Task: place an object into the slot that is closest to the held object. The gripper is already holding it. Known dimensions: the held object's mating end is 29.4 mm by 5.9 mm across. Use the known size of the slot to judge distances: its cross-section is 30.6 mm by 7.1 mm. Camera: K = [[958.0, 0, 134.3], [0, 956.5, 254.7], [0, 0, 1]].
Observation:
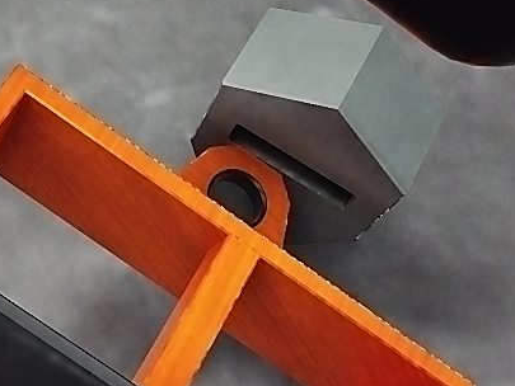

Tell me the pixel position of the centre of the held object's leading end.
(255, 164)
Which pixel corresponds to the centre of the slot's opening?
(291, 167)
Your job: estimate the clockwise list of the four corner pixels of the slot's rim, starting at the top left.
(236, 123), (357, 196), (343, 209), (227, 138)
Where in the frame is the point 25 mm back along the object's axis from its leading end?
(205, 249)
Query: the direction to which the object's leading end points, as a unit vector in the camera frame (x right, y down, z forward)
[0.48, -0.77, 0.42]
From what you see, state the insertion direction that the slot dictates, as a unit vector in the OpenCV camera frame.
[0.48, -0.77, 0.42]
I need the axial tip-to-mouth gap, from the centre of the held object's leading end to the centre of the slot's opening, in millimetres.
1.1 mm
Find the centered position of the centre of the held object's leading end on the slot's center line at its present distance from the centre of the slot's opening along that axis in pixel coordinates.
(289, 170)
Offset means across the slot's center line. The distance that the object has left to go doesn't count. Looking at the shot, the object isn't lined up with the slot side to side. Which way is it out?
Left
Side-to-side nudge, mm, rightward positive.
7.2 mm
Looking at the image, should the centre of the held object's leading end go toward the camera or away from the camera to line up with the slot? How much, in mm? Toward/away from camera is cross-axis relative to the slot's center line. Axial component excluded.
toward, 4.3 mm
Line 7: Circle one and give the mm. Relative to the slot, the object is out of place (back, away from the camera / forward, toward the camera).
Back, away from the camera, 4.3 mm
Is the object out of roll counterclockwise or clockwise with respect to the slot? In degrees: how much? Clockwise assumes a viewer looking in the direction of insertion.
clockwise, 7 deg
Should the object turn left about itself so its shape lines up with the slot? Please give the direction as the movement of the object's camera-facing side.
yes
